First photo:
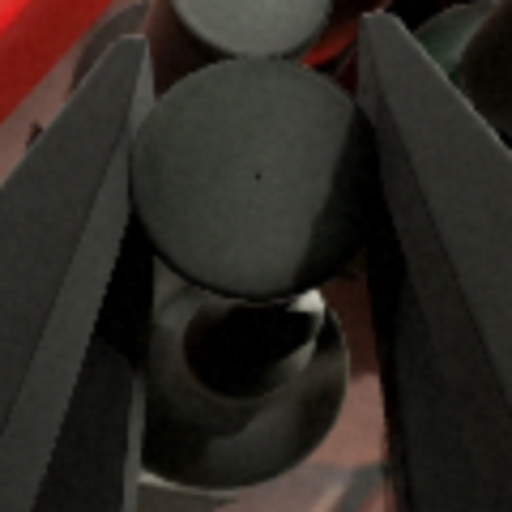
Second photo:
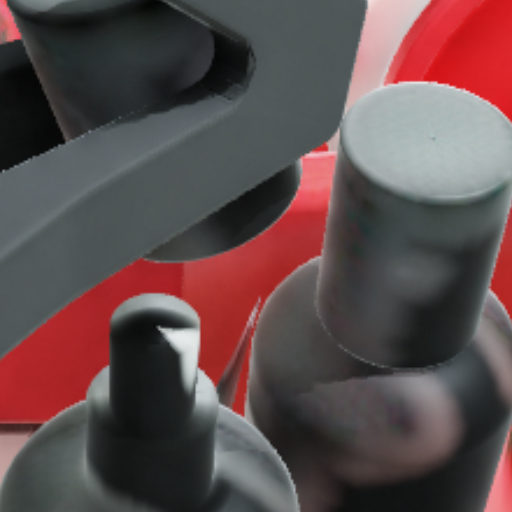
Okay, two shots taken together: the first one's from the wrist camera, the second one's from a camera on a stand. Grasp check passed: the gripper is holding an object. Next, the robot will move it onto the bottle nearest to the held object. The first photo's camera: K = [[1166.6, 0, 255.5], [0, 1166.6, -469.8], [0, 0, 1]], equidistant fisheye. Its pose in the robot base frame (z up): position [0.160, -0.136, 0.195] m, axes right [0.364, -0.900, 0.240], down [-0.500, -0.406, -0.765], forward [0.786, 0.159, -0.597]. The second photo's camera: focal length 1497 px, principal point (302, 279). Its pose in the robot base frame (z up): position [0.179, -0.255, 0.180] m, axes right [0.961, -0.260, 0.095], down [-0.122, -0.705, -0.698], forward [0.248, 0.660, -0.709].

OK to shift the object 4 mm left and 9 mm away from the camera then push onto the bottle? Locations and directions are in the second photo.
Not yet. That move goes the wrong way. Tilt the object's tail end 19° right and 4° towards the camera, pivoting on its leading end. Shift the object 4 mm left and 9 mm towards the camera. Then push it straight on.
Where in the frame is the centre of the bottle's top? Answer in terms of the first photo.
(283, 311)
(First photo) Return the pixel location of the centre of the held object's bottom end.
(257, 209)
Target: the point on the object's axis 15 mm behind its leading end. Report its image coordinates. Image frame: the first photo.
(257, 193)
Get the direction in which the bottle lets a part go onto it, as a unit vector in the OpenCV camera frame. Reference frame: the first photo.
[-0.24, 0.77, 0.60]
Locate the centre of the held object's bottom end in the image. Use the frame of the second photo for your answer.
(202, 194)
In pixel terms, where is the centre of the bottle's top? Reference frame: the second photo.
(155, 325)
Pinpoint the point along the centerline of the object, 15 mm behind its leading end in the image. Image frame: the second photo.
(158, 72)
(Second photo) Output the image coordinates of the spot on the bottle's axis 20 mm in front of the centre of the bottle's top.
(160, 175)
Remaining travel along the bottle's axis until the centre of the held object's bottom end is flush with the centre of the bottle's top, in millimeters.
10 mm
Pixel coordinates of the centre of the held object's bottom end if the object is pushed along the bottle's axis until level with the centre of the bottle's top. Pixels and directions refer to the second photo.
(198, 262)
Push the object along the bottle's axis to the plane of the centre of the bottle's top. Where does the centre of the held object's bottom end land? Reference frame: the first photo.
(236, 235)
